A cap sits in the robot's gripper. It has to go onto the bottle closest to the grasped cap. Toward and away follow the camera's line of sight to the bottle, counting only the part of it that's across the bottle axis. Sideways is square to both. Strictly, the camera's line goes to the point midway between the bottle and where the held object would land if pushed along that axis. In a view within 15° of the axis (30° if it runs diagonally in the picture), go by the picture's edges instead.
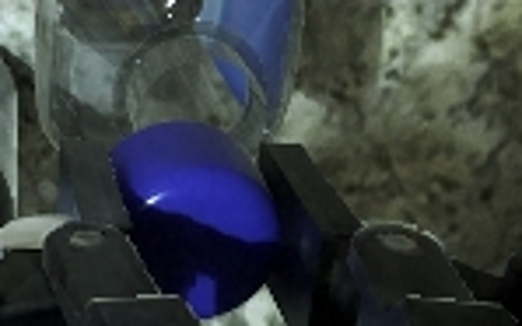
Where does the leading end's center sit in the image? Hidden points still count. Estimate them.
(172,197)

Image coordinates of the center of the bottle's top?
(201,121)

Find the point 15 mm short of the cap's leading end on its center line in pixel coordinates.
(189,241)

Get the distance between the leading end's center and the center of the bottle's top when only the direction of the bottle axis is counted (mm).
13

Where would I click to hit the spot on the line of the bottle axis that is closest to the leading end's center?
(214,148)

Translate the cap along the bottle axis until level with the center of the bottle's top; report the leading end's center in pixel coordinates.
(163,168)

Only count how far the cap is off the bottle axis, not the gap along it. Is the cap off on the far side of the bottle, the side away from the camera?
Yes

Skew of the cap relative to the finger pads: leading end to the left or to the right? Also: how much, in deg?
1° left

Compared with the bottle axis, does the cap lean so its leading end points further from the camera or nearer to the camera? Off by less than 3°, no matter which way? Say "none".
nearer

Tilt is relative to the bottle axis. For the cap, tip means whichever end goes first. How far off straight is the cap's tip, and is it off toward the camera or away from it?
5°, toward the camera
